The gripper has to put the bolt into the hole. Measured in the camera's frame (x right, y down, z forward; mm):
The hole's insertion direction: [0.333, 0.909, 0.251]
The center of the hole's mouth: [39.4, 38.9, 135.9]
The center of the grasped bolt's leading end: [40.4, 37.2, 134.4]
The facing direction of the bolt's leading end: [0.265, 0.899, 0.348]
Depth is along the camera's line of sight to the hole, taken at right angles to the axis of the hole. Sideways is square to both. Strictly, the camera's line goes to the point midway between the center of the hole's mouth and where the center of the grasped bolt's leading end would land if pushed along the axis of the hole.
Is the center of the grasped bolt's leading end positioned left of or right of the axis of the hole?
Right
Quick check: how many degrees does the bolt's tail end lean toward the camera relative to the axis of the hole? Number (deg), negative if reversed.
+5
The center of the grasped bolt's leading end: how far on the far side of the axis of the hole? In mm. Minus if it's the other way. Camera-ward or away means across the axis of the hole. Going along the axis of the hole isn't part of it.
-0.8
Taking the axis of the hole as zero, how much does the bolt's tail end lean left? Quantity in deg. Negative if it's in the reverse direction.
-5
